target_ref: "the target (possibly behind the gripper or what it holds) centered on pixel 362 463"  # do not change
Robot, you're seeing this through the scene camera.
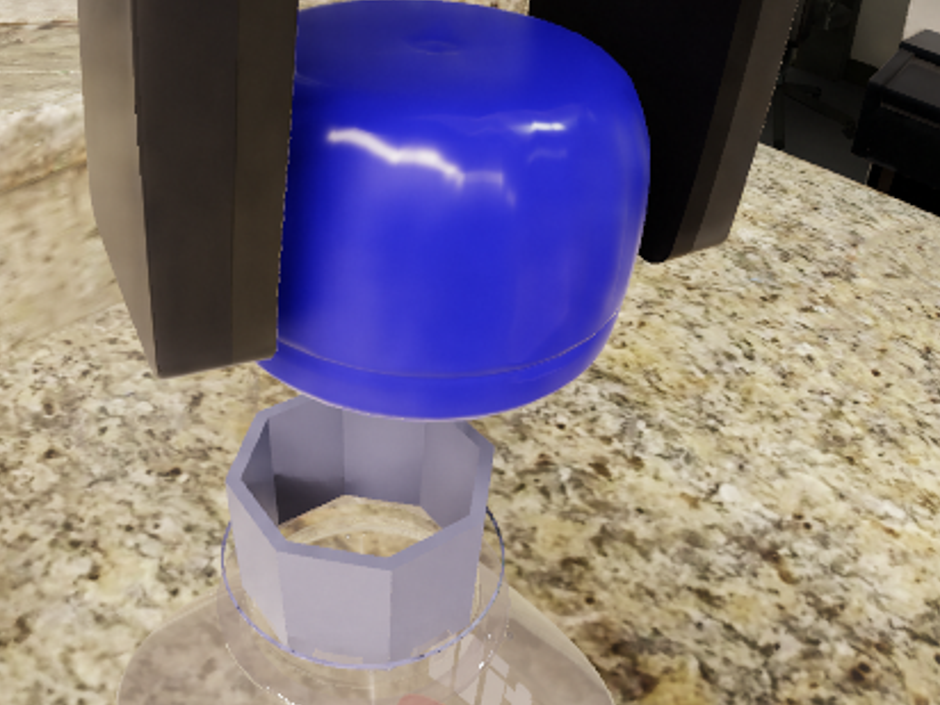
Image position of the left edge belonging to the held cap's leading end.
x=218, y=284
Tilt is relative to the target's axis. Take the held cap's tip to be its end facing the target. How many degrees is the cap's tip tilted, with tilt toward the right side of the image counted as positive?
-2°
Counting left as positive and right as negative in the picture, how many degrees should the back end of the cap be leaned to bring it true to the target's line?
2°
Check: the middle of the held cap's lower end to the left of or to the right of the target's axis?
right
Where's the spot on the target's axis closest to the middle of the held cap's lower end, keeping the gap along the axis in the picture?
x=363, y=271
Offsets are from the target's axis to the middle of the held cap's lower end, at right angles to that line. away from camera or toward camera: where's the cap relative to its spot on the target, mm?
toward camera, 3.2 mm
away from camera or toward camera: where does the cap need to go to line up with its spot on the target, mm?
away from camera, 3.2 mm
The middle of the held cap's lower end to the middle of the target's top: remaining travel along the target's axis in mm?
21.8 mm
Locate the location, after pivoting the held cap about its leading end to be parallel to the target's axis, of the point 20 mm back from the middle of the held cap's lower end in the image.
x=426, y=47
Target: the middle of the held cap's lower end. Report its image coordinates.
x=414, y=294
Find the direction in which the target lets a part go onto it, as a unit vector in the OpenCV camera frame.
[-0.04, 0.84, 0.54]
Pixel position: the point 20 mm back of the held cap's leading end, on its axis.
x=435, y=50
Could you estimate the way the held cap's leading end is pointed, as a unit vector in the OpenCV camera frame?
[-0.07, 0.82, 0.56]
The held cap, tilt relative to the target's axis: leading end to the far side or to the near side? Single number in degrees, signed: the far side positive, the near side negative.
1
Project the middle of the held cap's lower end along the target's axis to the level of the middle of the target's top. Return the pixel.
x=405, y=488
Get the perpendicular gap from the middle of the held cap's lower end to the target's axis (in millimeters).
5.2 mm
